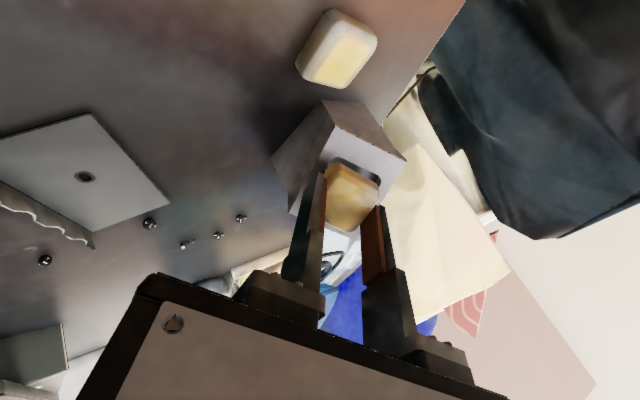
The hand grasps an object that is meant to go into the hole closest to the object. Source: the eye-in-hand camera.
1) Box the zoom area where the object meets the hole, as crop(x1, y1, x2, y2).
crop(260, 120, 410, 270)
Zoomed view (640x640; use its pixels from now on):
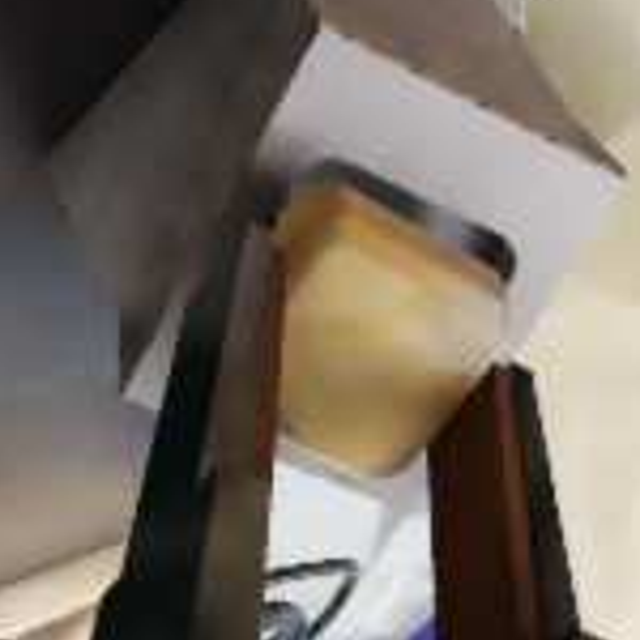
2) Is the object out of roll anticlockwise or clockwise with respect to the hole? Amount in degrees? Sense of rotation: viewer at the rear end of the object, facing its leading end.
clockwise, 3.6 degrees
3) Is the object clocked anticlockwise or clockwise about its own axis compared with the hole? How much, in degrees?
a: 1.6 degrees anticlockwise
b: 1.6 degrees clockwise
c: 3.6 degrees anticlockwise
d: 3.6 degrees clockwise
d
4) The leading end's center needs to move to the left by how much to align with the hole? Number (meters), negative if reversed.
-0.002
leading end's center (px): [349, 318]
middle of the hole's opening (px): [362, 303]
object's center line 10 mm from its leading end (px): [358, 355]
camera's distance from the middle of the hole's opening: 19.1 cm
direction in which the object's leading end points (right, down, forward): [-0.06, -0.50, 0.87]
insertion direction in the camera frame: [-0.09, -0.46, 0.89]
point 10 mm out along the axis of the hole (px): [374, 335]
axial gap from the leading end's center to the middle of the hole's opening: 0.003 m
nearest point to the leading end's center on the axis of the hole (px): [366, 314]
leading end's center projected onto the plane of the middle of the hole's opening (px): [346, 308]
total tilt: 3.1 degrees
